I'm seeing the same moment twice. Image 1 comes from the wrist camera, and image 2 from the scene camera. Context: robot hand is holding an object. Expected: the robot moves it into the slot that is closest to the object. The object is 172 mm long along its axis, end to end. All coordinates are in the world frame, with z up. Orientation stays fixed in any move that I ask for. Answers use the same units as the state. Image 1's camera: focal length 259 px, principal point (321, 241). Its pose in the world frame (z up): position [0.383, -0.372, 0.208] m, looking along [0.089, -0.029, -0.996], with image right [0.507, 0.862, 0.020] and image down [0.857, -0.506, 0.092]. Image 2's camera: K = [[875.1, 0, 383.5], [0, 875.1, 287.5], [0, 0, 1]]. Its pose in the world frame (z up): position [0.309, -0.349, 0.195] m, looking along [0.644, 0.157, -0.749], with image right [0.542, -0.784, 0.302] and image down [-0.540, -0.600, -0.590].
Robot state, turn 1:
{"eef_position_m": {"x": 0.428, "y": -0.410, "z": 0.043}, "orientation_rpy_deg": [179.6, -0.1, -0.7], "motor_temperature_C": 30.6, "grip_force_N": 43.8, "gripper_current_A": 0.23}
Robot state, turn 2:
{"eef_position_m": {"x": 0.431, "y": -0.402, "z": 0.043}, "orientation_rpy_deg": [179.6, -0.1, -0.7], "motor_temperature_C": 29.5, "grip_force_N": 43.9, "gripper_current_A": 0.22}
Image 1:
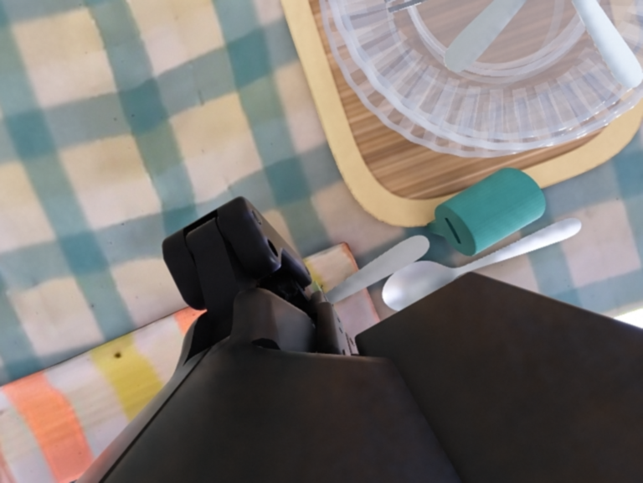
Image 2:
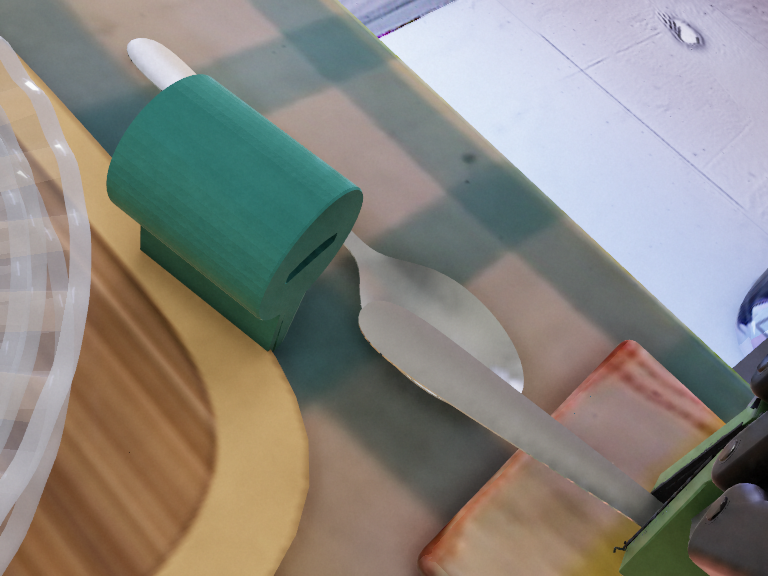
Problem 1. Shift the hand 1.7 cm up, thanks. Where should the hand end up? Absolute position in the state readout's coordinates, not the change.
{"x": 0.431, "y": -0.402, "z": 0.060}
